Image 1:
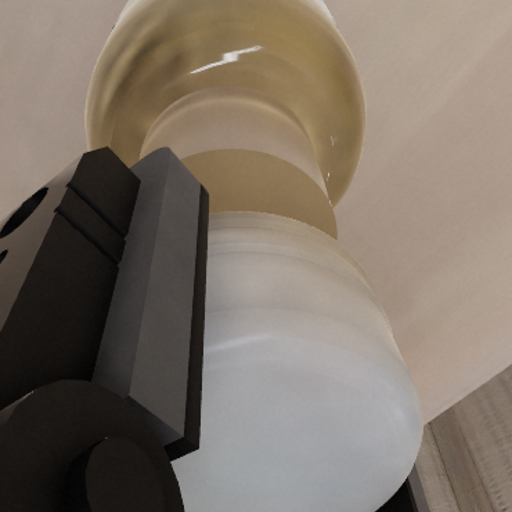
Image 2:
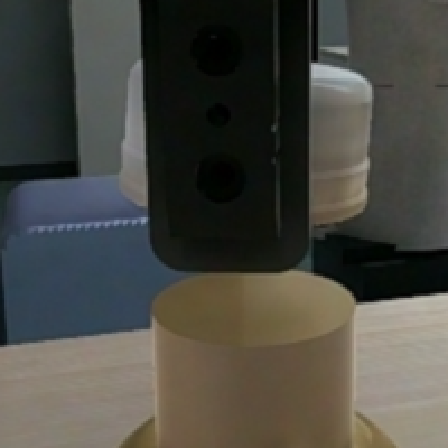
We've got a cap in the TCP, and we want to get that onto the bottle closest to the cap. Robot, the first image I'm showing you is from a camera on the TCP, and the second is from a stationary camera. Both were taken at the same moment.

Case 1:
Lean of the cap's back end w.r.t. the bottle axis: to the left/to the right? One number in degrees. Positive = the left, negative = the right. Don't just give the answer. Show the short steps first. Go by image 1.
Leading end at (230,341)
20 mm back along its center line: (245,464)
If it were straight, that would be at (234,472)
The difference has a component of 11.5 px to the right
At about 9.17 px/mm, that's 11.5 / 9.17 = 1.3 mm
Its back end leans asin(1.3 / 20) = 4° that way, so its leading end points to the left
Final answer: -4
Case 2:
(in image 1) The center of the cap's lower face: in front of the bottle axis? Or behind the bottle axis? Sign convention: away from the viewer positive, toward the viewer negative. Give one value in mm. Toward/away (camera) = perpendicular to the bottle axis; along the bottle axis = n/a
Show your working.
Image 1: leading end at (230,341), bottle at (229,247)
Image 2: leading end at (243,191), bottle at (253,302)
Let g be the gap along the axis, d the offset away from image 1's camera, and s the offset to the right in image 1
s ≈ -0.5 mm
In image 1 it looks 13.1 mm out along the axis: 0.58 g + 0.81 d = 13.1
In image 2 it looks 18.2 mm out along the axis: 0.93 g - 0.28 d - 0.25 s = 18.2
Solving: g = 20.0 mm, d = 1.9 mm
Final answer: 1.9
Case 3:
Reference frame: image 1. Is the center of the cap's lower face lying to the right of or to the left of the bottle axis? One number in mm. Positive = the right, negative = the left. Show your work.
Leading end at (230,341), bottle at (229,247)
Gap along the axis ≈ 20.0 mm
Pushed straight on, it lands at (227,255)
Its miss has a component of 2.8 px to the left
Scale that way ≈ 6.03 px/mm
Offset = 2.8 / 6.03 = 0.5 mm
Final answer: -0.5
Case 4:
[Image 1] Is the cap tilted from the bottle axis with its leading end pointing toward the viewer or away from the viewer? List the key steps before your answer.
If it were straight, the cap would be seen about 46° from end-on
It's seen about 42° from end-on
Its back end leans 46 - 42 = 4° toward the viewer, so its leading end points away from the viewer
Final answer: Away
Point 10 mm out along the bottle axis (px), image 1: (231,286)
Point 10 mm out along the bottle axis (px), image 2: (253,247)
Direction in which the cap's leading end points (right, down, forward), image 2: [-0.08, 0.98, 0.18]
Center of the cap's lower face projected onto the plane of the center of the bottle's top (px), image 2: (245,304)
